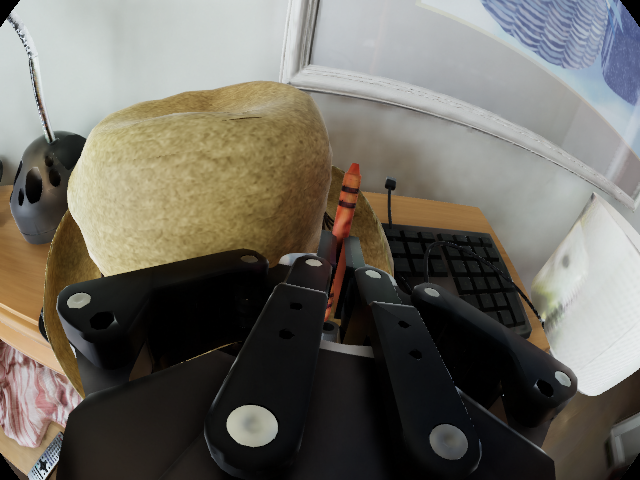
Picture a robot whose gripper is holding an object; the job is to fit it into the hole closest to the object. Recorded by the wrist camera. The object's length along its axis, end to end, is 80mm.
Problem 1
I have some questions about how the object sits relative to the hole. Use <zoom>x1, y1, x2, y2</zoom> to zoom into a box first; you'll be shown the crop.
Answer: <zoom>270, 280, 370, 380</zoom>
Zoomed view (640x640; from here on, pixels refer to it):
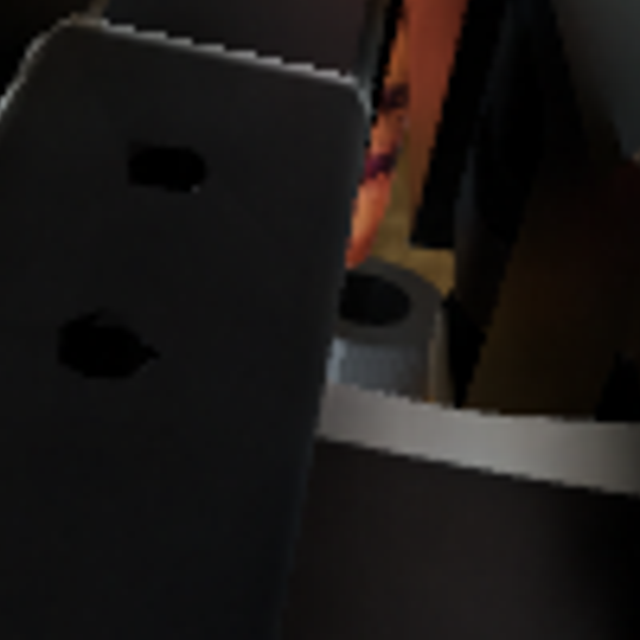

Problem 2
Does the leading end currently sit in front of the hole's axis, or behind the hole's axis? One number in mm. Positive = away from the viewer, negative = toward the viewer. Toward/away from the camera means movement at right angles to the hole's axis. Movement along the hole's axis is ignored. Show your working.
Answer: Leading end at (328, 243), hole at (362, 297)
Gap along the axis ≈ 8.2 mm
Pushed straight in, it lands at (310, 326)
Its miss has a component of 39.0 px toward the viewer
Scale that way ≈ 5.74 px/mm
Offset = 39.0 / 5.74 = 6.8 mm
Answer: -6.8

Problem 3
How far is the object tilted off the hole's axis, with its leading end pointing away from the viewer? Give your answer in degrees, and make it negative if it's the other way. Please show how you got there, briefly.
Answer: If it were straight, the object would be seen about 62° from end-on
It's seen about 54° from end-on
Its tail end leans 62 - 54 = 8° toward the viewer, so its leading end points away from the viewer
Answer: 8

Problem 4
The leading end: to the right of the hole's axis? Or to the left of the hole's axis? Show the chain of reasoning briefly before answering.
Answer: Leading end at (328, 243), hole at (362, 297)
Gap along the axis ≈ 8.2 mm
Pushed straight in, it lands at (310, 326)
Its miss has a component of 44.6 px to the left
Scale that way ≈ 11.6 px/mm
Offset = 44.6 / 11.6 = 3.8 mm
Answer: left

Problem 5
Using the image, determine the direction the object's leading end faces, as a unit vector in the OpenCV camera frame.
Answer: [-0.18, 0.92, 0.34]
